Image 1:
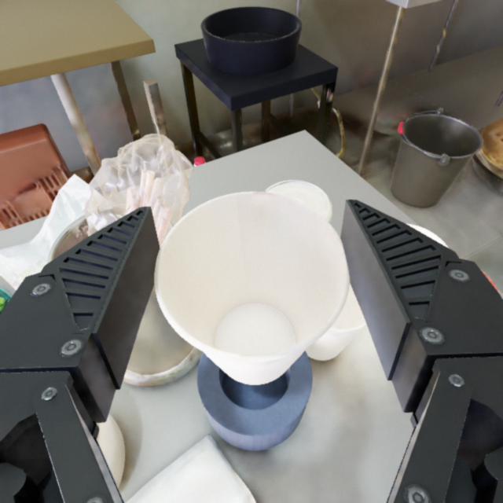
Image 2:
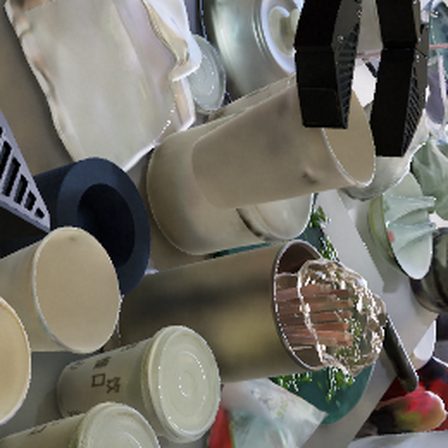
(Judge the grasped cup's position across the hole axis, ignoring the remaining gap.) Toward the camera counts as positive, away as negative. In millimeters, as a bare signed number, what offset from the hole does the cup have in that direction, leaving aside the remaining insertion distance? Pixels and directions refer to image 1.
17.3
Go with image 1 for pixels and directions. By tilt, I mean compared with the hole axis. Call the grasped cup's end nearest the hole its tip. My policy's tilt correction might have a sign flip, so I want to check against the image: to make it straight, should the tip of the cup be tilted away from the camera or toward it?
The tip should be tilted toward the camera.
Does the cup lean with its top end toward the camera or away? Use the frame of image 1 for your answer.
toward
